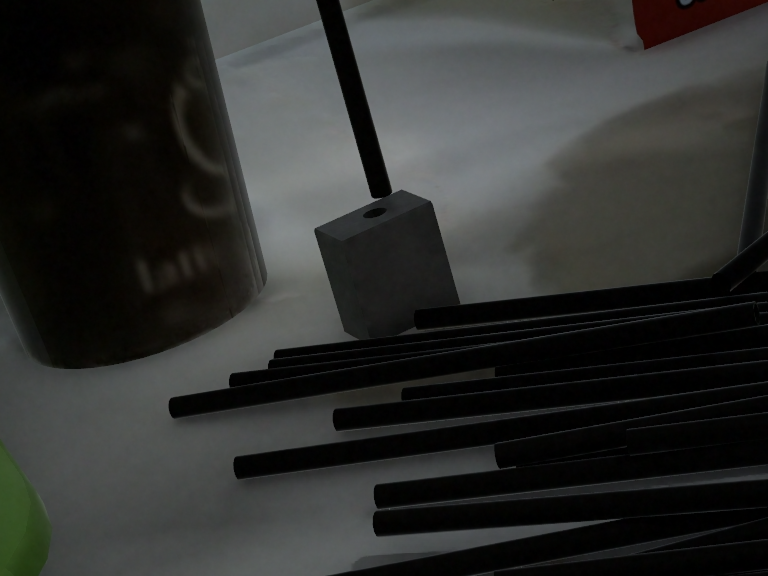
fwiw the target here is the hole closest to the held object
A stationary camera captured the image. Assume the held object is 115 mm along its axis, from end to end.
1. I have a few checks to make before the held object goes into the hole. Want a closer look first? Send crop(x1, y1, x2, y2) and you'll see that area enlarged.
crop(260, 40, 470, 250)
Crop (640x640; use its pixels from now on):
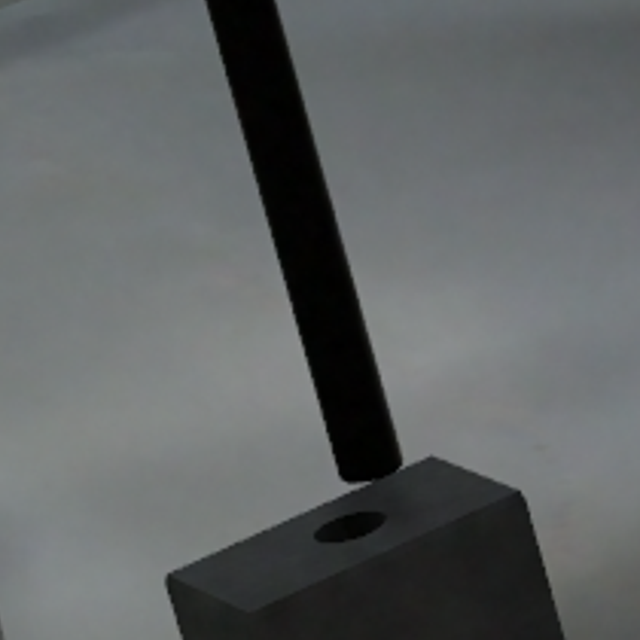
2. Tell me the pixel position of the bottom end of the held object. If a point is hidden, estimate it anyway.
x=371, y=469
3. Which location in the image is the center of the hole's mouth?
x=349, y=527
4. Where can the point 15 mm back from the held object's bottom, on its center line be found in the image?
x=311, y=254
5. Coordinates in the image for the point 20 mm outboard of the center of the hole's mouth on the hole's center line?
x=266, y=241
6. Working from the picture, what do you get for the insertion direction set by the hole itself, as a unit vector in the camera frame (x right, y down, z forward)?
[0.26, 0.89, 0.37]
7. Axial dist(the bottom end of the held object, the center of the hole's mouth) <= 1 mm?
No
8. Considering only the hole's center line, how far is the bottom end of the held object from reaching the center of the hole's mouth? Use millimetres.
3.7 mm
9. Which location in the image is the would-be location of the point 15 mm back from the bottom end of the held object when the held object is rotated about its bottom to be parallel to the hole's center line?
x=309, y=254
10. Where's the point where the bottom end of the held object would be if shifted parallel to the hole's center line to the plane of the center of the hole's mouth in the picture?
x=387, y=521
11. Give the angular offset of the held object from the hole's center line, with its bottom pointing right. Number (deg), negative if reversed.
0
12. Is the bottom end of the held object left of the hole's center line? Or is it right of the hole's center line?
Right
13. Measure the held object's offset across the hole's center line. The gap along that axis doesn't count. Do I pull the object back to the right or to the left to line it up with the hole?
left
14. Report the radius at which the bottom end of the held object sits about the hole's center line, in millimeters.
2.6
